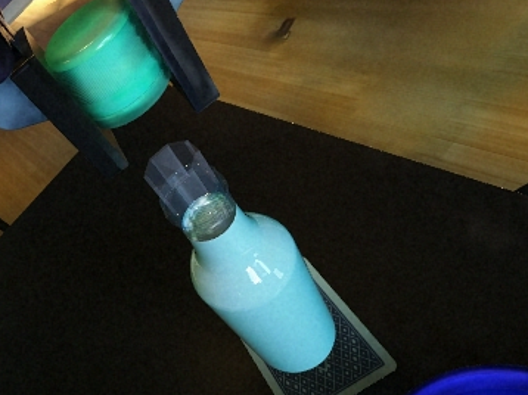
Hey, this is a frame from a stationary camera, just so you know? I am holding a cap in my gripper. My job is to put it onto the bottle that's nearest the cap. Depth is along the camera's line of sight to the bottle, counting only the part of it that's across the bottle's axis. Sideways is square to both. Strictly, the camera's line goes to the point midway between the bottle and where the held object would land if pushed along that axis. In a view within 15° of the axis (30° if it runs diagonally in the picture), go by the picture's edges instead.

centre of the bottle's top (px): (170,164)
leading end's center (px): (129,93)
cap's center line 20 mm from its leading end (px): (83,28)
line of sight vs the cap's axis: 62°
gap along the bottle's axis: 32.5 mm
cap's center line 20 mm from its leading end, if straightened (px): (84,28)
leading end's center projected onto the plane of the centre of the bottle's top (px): (182,169)
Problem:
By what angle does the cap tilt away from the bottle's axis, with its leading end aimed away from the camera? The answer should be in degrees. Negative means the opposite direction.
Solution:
-1
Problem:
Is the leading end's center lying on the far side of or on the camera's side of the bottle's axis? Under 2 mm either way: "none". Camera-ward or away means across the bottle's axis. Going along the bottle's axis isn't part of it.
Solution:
camera's side
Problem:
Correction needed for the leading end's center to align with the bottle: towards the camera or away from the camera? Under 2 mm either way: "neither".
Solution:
away
